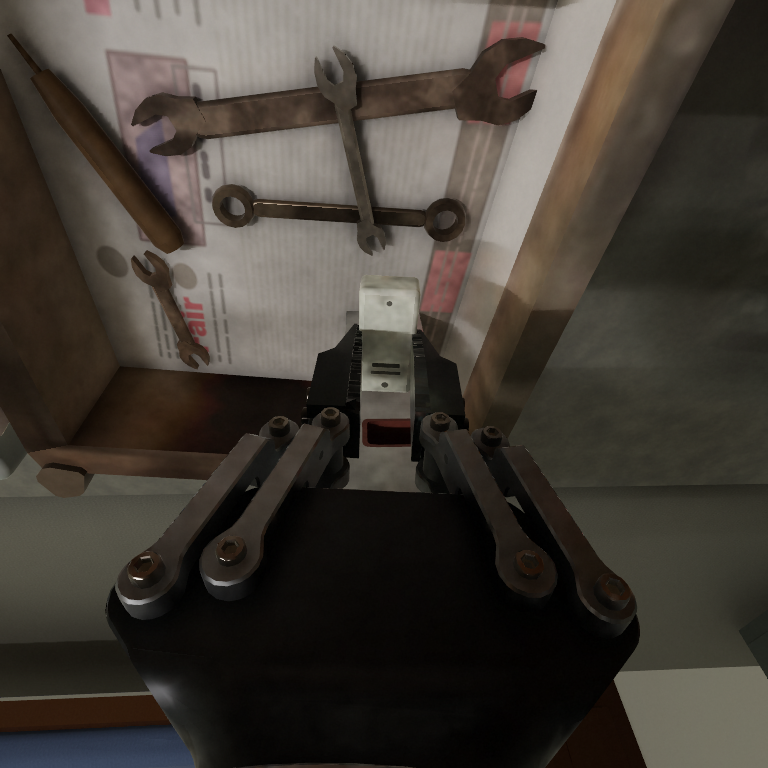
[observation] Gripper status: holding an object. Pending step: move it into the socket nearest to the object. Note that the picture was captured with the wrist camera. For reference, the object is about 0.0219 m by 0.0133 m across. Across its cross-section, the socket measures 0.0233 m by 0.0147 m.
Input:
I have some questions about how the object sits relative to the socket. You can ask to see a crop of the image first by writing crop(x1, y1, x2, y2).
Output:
crop(230, 220, 490, 480)
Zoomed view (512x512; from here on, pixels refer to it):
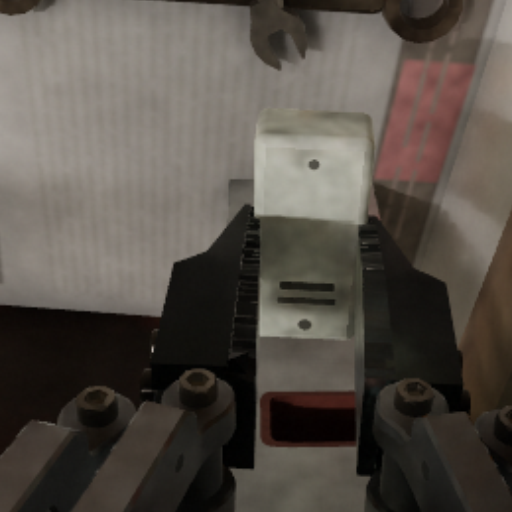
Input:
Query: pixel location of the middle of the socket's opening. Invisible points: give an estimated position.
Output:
(320, 418)
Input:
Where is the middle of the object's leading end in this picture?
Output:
(304, 322)
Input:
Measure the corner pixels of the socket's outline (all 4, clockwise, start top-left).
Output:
(269, 395), (367, 395), (374, 441), (270, 442)
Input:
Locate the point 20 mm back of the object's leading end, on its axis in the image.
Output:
(308, 247)
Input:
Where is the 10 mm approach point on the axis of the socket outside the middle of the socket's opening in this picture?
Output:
(322, 387)
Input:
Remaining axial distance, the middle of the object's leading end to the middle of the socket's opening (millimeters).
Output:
24 mm
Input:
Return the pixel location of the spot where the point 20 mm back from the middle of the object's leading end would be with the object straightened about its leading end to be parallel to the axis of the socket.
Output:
(308, 247)
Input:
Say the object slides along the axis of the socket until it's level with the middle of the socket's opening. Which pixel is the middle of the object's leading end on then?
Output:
(300, 398)
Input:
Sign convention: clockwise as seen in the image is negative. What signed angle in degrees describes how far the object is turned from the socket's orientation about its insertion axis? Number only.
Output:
-4
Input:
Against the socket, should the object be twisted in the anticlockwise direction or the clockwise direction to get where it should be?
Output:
anticlockwise
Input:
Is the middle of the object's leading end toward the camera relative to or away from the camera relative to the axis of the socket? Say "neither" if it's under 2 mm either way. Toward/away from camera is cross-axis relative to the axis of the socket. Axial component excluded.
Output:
away
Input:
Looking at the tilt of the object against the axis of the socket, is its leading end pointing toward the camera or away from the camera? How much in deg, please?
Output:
1° toward
